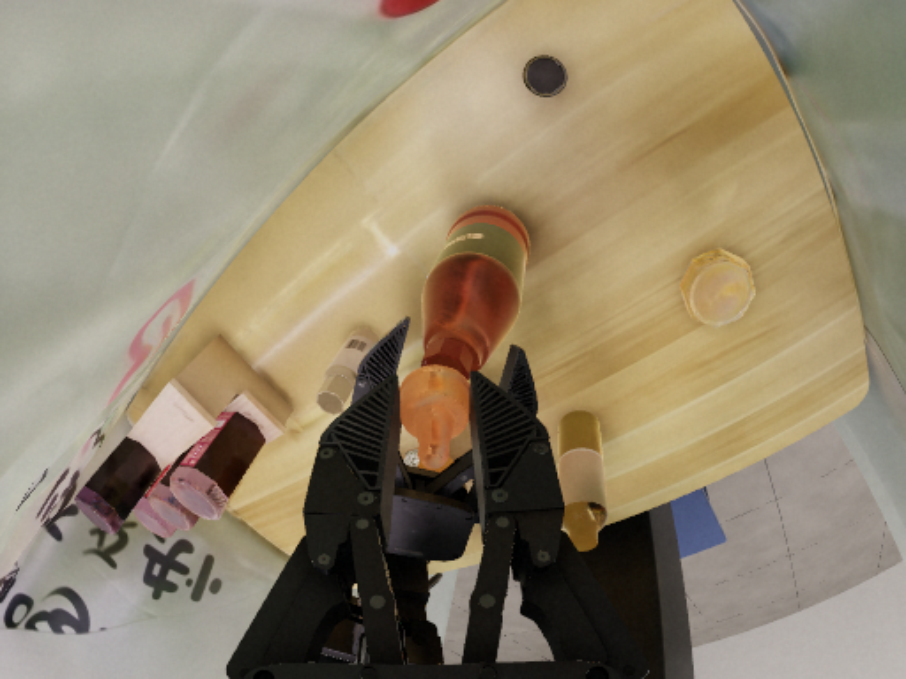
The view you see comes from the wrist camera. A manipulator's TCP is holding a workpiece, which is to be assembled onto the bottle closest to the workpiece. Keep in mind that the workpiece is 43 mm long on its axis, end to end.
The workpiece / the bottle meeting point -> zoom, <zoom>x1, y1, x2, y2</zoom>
<zoom>380, 340, 560, 520</zoom>
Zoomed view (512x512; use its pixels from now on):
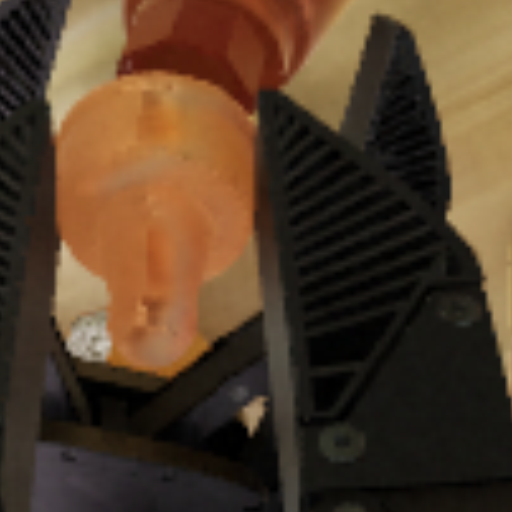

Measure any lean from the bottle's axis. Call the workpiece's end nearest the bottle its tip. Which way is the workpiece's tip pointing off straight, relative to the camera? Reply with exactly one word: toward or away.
away

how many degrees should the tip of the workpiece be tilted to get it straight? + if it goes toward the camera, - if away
+4°

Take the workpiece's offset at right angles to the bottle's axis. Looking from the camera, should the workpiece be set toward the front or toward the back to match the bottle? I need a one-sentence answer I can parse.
It should be set toward the back.

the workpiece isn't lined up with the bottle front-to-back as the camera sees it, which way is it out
forward, toward the camera

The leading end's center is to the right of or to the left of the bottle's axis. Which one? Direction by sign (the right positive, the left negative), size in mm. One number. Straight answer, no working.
-0.6

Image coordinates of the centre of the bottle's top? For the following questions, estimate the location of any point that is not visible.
[180, 99]

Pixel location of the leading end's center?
[157, 155]

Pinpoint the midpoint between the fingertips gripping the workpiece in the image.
[155, 163]

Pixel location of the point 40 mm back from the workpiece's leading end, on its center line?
[153, 339]

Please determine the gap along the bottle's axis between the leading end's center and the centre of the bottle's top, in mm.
18.3 mm

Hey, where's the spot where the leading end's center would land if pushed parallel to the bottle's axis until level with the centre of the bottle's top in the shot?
[180, 87]
